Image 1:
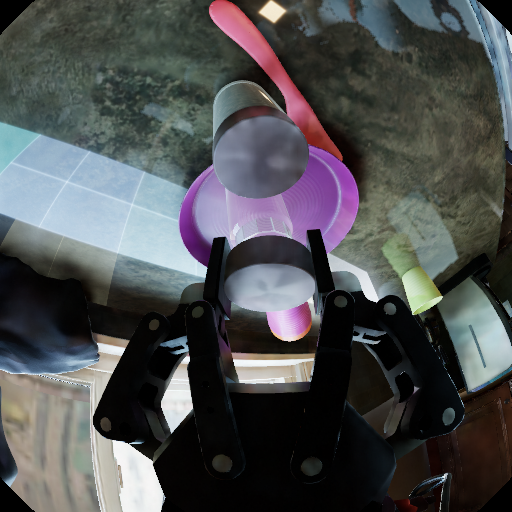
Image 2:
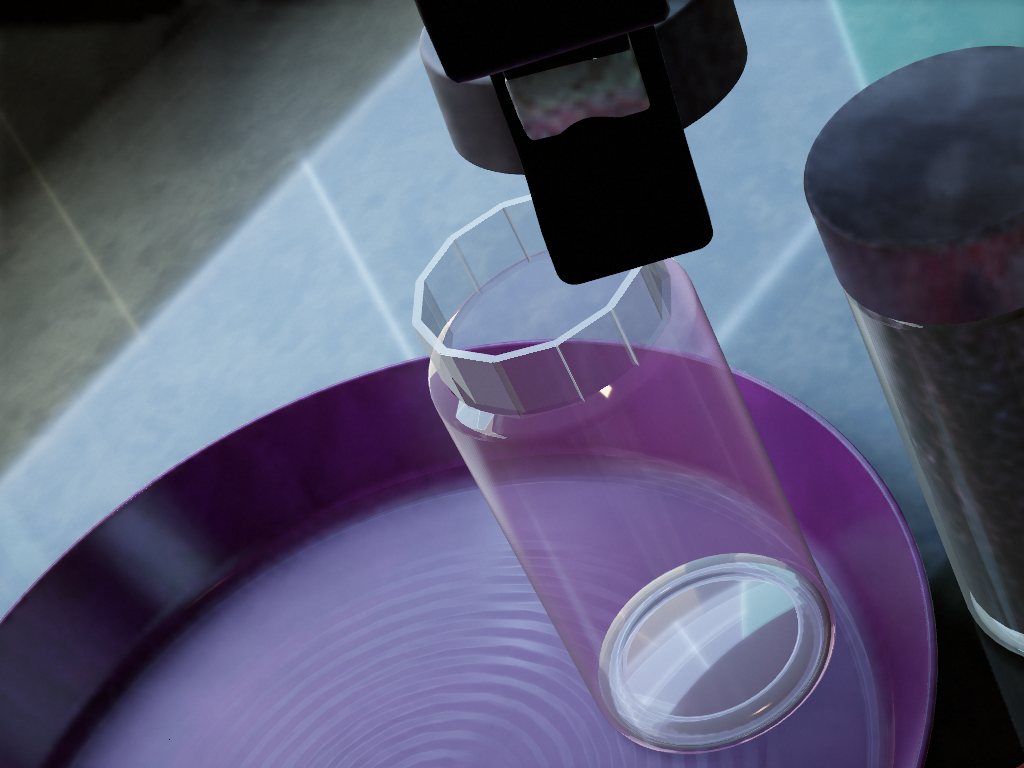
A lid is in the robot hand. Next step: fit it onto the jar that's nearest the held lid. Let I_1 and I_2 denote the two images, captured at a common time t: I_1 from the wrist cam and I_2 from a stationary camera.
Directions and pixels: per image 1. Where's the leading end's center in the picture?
(269, 265)
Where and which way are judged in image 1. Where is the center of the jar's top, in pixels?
(265, 250)
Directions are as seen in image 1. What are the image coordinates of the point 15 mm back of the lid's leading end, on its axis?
(270, 291)
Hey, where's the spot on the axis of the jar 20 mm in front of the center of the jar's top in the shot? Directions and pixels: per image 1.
(271, 277)
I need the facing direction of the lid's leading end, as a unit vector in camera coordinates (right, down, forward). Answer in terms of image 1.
[0.01, -0.76, 0.64]
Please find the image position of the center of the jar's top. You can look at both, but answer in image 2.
(528, 271)
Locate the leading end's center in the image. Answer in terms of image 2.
(598, 91)
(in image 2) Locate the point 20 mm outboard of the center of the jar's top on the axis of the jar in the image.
(478, 169)
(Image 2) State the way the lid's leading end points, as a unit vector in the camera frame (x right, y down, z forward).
[0.30, 0.80, 0.52]
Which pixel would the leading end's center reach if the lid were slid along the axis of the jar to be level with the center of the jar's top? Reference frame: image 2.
(656, 223)
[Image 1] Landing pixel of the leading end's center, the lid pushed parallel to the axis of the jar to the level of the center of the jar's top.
(261, 229)
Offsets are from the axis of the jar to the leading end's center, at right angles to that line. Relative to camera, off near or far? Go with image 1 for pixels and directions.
Near
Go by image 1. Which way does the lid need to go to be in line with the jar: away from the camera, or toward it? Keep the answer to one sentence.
It needs to go away from the camera.
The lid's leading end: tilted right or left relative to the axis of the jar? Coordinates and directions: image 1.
Right
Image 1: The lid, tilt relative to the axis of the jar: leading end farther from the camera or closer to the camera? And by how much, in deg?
Farther, 4°
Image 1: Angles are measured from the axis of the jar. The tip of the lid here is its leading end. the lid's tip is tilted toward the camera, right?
no
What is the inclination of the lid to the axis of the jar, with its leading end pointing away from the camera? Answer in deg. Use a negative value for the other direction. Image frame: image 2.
-8
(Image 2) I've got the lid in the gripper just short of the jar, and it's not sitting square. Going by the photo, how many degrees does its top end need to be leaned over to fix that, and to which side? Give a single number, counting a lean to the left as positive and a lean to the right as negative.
5°
